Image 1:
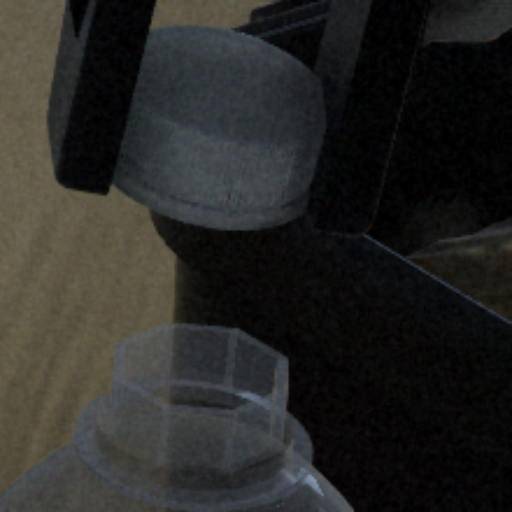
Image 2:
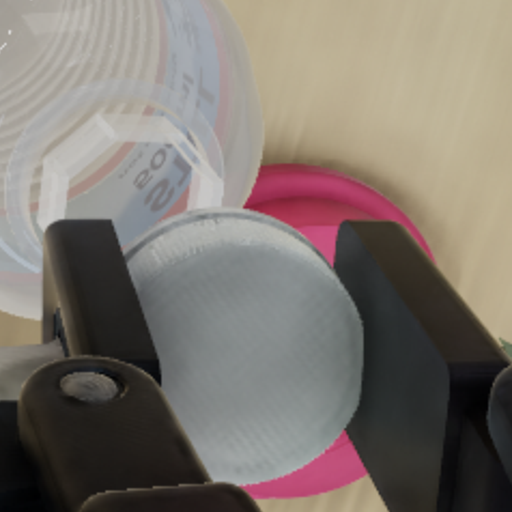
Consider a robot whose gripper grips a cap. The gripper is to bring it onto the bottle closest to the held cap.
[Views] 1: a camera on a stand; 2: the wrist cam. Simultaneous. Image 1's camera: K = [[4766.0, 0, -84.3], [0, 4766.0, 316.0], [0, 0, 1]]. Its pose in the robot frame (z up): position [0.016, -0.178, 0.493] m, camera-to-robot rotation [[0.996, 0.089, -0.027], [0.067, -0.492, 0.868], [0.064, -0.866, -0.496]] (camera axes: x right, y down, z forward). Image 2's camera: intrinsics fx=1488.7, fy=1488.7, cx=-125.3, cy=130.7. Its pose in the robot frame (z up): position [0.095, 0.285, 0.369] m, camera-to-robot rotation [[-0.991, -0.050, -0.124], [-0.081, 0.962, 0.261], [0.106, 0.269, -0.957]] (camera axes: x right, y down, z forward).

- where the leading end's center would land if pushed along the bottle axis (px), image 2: (151, 250)
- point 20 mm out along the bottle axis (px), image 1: (216, 229)
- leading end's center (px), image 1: (201, 164)
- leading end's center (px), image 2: (216, 329)
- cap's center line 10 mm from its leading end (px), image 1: (220, 97)
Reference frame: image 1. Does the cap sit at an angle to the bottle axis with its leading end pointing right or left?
left
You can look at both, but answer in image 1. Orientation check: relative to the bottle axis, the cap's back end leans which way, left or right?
right
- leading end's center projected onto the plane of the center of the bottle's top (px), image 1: (182, 346)
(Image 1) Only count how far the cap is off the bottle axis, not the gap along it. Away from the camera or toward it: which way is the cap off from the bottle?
away
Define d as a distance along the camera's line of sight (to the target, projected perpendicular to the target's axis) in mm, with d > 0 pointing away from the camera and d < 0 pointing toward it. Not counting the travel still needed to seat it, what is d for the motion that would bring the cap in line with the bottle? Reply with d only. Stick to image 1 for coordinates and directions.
-4.8
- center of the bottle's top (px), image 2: (137, 213)
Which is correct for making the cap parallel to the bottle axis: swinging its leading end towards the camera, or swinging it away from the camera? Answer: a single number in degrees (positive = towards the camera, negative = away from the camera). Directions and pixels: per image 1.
4
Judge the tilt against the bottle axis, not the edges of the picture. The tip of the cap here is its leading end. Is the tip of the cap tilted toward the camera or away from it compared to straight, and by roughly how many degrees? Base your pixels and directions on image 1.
Away from the camera, 4°
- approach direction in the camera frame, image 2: [-0.11, -0.27, 0.96]
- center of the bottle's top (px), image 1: (201, 368)
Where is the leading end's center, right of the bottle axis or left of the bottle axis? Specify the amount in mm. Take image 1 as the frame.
2.6 mm left
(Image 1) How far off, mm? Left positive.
2.6 mm
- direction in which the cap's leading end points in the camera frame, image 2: [0.03, -0.19, 0.98]
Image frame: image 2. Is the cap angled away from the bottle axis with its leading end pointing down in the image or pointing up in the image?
down
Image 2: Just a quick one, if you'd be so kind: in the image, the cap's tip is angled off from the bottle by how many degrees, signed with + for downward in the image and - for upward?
+5°
